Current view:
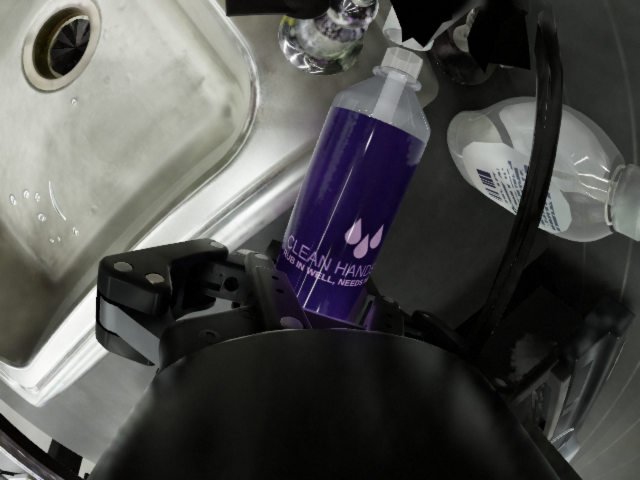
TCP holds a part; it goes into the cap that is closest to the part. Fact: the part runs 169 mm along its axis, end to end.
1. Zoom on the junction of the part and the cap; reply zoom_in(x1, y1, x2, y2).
zoom_in(310, 0, 480, 170)
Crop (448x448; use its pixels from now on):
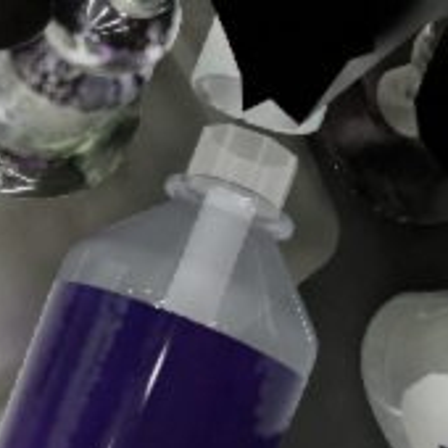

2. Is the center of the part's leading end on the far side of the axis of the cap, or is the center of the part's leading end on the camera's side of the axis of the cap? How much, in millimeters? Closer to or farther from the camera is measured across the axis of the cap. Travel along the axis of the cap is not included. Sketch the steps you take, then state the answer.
Leading end at (251, 148), cap at (254, 103)
Gap along the axis ≈ 9.5 mm
Pushed straight in, it lands at (267, 105)
Its miss has a component of 3.5 px towards the camera
Scale that way ≈ 1.83 px/mm
Offset = 3.5 / 1.83 = 1.9 mm
Final answer: 1.9 mm to the camera's side

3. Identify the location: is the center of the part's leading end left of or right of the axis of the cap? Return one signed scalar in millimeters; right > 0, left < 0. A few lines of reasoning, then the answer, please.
Leading end at (251, 148), cap at (254, 103)
Gap along the axis ≈ 9.5 mm
Pushed straight in, it lands at (267, 105)
Its miss has a component of 12.8 px right
Scale that way ≈ 5.53 px/mm
Offset = 12.8 / 5.53 = 2.3 mm
Final answer: 2.3

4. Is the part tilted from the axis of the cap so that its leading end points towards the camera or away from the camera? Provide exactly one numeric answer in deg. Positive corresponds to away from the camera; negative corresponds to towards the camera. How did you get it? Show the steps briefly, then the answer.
If it were straight, the part would be seen about 72° from end-on
It's seen about 70° from end-on
Its tail end leans 72 - 70 = 2° towards the camera, so its leading end points away from the camera
Final answer: 2

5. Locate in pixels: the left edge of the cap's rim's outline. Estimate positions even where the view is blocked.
(202, 84)

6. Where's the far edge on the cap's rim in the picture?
(248, 120)

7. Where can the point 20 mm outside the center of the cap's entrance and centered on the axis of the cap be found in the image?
(219, 195)

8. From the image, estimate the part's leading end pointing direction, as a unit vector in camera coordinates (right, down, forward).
[0.35, -0.88, -0.32]
